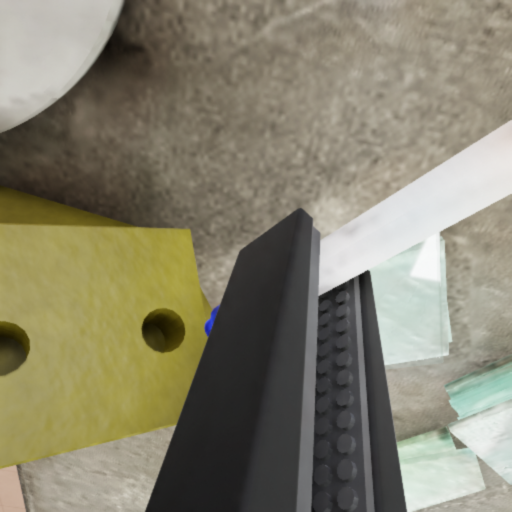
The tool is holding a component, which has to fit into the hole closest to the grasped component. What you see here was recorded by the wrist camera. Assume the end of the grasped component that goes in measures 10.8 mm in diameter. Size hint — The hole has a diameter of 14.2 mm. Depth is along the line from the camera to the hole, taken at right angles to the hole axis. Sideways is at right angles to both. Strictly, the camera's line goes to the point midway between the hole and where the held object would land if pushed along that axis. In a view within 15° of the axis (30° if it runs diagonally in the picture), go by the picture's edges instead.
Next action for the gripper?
Swing the component's rear end 18° toward the viewer, pivoting on its leading end. Move the component 8 mm toward the top of the picture and 5 mm toward the viewer. Then guide it straight in.
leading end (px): (213,330)
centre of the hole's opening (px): (164,329)
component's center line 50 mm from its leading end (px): (357,246)
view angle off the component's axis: 45°
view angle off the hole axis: 22°
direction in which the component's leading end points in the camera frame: [-0.68, 0.47, 0.56]
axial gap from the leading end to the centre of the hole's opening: 20 mm
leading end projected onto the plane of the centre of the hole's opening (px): (188,343)
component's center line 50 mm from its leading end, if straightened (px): (323,271)
